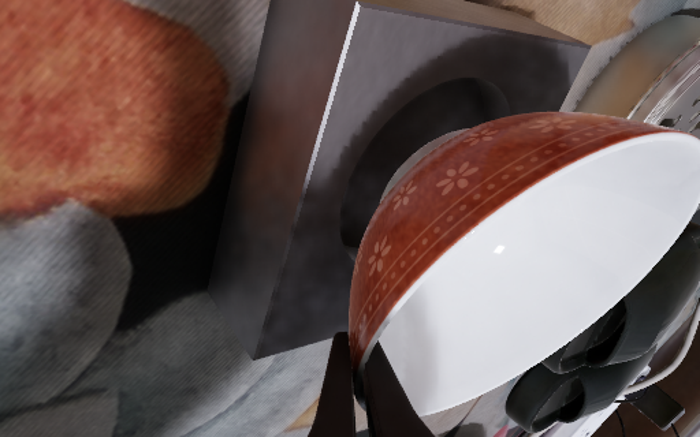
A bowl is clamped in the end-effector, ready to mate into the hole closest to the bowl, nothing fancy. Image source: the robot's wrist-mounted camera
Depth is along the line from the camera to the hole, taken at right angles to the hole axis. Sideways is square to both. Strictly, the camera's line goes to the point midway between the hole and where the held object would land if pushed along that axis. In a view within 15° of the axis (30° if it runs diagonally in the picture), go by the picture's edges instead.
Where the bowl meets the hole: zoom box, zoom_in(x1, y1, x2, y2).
zoom_in(230, 10, 610, 390)
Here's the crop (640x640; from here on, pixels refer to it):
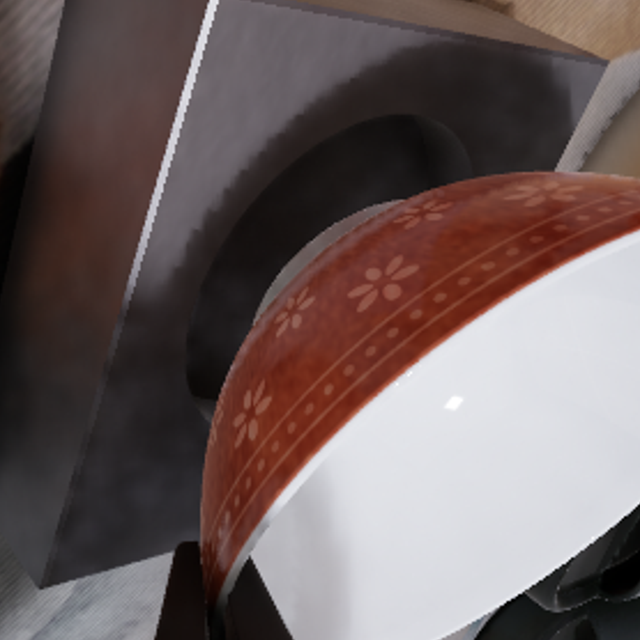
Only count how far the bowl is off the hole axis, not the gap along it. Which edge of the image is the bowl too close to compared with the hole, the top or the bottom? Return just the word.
top
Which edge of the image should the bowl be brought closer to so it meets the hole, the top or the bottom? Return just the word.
bottom
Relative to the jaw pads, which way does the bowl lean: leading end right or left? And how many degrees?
Left, 22 degrees
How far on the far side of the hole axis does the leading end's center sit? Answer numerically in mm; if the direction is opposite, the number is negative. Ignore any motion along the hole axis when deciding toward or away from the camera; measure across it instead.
-4.1
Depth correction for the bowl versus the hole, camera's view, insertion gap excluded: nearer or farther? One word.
farther
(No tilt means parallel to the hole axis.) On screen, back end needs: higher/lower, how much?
Higher, 10°
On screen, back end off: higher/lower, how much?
Lower, 10°
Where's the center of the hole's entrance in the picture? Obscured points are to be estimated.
(339, 289)
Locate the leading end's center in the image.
(354, 296)
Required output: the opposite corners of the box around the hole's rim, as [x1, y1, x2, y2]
[186, 114, 473, 437]
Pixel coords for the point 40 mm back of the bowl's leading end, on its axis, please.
(484, 449)
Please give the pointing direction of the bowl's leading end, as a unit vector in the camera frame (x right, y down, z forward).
[-0.45, -0.68, 0.58]
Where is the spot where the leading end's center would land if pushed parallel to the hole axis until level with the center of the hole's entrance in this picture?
(332, 279)
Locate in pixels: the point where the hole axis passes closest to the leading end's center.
(360, 306)
